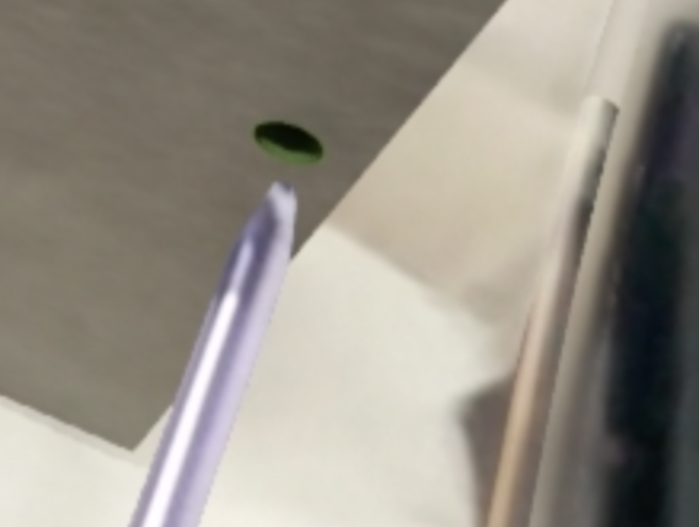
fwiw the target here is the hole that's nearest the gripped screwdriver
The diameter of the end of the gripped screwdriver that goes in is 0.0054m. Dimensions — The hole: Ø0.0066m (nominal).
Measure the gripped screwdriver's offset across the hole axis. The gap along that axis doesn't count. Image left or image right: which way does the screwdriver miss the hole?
Image right
